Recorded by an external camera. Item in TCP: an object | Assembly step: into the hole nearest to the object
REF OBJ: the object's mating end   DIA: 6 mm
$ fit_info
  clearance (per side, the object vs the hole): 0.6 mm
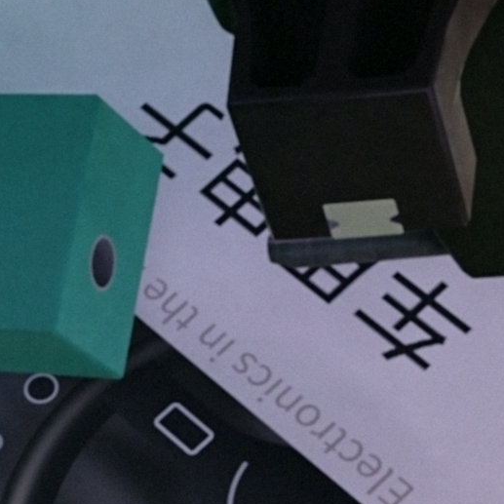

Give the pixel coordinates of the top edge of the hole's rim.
x=104, y=238
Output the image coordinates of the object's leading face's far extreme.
x=275, y=249
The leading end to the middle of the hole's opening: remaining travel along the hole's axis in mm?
25.9 mm
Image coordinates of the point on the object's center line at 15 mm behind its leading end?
x=376, y=239
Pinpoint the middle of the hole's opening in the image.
x=102, y=262
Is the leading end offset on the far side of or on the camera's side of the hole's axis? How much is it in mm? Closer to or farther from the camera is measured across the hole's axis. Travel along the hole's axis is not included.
Far side, 0.4 mm
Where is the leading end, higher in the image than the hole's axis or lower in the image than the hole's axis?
Higher
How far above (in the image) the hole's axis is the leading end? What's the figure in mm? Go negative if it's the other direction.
2.9
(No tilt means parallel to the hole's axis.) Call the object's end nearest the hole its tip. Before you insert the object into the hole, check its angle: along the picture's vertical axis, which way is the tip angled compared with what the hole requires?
Down
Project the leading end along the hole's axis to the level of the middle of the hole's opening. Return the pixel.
x=105, y=242
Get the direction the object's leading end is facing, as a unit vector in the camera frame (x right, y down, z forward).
[-0.92, 0.07, 0.40]
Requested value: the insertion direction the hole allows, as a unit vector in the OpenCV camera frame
[-0.86, -0.06, 0.51]
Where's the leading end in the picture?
x=270, y=249
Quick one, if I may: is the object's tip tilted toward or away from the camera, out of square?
Toward
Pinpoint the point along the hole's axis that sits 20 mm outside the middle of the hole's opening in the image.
x=230, y=268
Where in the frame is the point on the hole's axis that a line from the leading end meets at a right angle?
x=268, y=269
